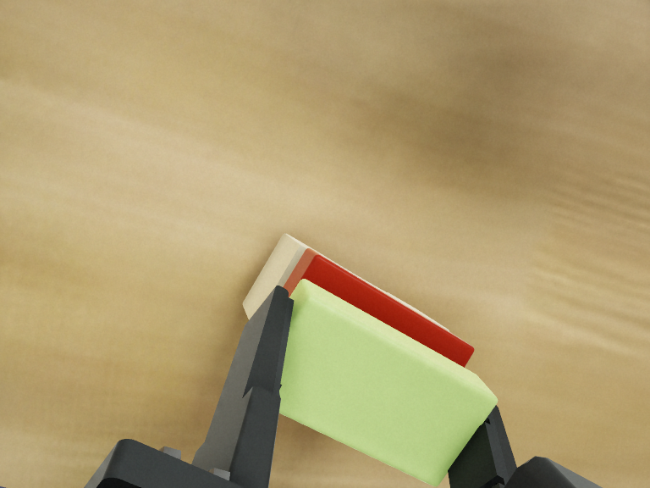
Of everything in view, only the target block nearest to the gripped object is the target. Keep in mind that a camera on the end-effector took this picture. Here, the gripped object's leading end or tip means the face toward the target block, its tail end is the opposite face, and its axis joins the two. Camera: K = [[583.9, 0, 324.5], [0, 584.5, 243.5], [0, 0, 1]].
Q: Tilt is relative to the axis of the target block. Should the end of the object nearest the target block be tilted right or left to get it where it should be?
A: left

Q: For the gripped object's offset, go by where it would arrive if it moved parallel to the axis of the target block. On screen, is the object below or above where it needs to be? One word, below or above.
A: below

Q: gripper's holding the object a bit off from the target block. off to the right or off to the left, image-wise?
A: to the left

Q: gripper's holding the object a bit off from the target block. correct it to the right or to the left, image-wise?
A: to the right

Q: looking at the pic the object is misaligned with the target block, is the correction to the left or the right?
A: to the right

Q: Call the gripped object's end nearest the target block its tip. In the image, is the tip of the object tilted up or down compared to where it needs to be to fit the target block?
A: up

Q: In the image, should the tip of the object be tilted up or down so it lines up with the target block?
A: down
